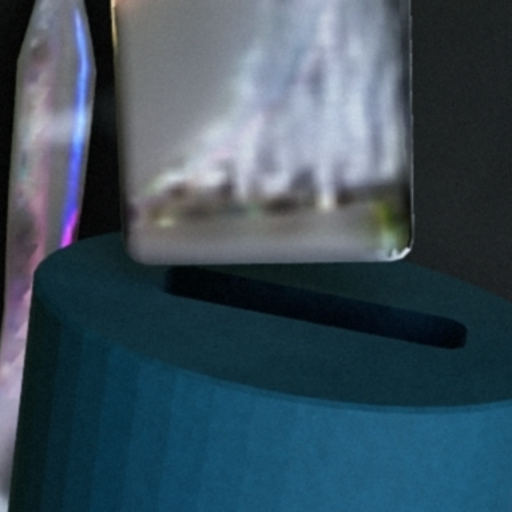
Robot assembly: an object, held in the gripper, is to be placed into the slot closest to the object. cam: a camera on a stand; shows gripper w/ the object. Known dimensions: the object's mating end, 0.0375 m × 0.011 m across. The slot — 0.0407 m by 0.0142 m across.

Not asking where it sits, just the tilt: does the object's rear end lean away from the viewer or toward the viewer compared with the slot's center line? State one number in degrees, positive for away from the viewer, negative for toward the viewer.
16

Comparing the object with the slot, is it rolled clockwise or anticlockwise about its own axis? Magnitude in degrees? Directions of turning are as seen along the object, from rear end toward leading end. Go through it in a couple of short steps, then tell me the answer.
Across its leading end, its midline runs from [130, 265] to [408, 262]
Matched to the slot, that would run from [131, 265] to [407, 262]
So it's rolled about 1° anticlockwise
So: 1 degree anticlockwise

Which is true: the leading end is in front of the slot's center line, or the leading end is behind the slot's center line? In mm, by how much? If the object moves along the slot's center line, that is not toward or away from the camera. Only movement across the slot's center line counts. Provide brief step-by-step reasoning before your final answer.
Leading end at [271, 264], slot at [317, 307]
Gap along the axis ≈ 4.2 mm
Pushed straight in, it lands at [266, 293]
Its miss has a component of 4.5 px away from the viewer
Scale that way ≈ 2.19 px/mm
Offset = 4.5 / 2.19 = 2.1 mm
So: 2.1 mm behind

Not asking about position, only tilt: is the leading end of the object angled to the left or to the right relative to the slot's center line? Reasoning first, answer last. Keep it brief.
Leading end at [271, 264]
30 mm back along its center line: [264, 36]
If it were straight, that would be at [307, 40]
The difference has a component of 45.9 px to the left
At about 8.07 px/mm, that's 45.9 / 8.07 = 5.7 mm
Its rear end leans asin(5.7 / 30) = 11° that way, so its leading end points to the right
So: Right
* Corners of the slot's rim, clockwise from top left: [173, 262], [468, 322], [465, 352], [148, 290]
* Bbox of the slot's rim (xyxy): [148, 262, 468, 352]
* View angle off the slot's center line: 73 degrees
